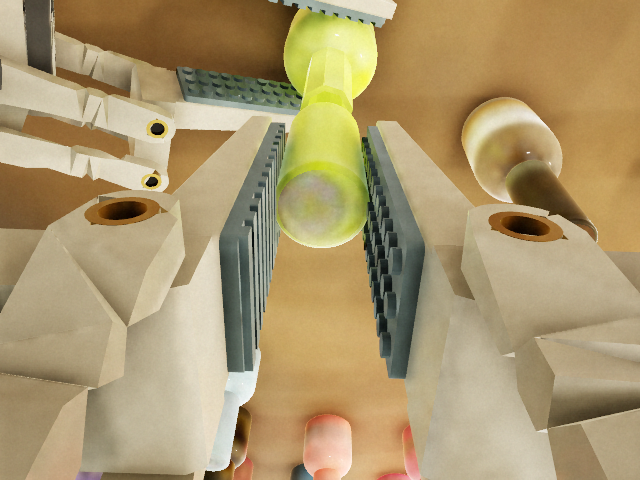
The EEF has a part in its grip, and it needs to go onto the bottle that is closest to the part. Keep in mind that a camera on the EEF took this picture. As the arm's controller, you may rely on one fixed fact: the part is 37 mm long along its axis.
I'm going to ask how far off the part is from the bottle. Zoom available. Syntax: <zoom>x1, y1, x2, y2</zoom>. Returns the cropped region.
<zoom>200, 30, 450, 280</zoom>
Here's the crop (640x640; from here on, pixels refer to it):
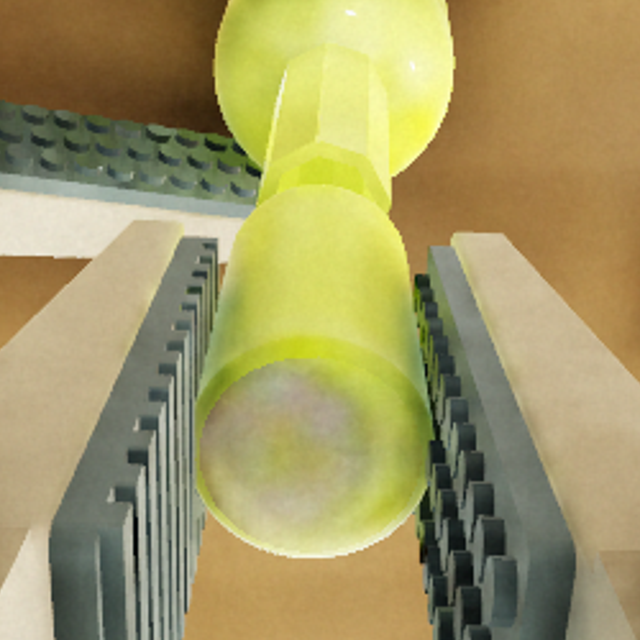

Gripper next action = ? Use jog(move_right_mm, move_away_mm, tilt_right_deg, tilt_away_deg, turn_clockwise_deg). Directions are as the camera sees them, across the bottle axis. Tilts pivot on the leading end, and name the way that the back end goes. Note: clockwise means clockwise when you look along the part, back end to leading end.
jog(0.1, -4.1, -1, 4, 0)
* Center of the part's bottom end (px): [317, 270]
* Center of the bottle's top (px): [322, 207]
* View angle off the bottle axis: 22°
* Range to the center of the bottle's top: 12.0 cm
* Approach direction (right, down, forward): [0.04, -0.60, 0.80]
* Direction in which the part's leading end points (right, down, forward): [0.02, -0.54, 0.84]
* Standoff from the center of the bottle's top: 0.52 cm
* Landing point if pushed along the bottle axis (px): [319, 247]
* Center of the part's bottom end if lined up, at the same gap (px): [321, 228]
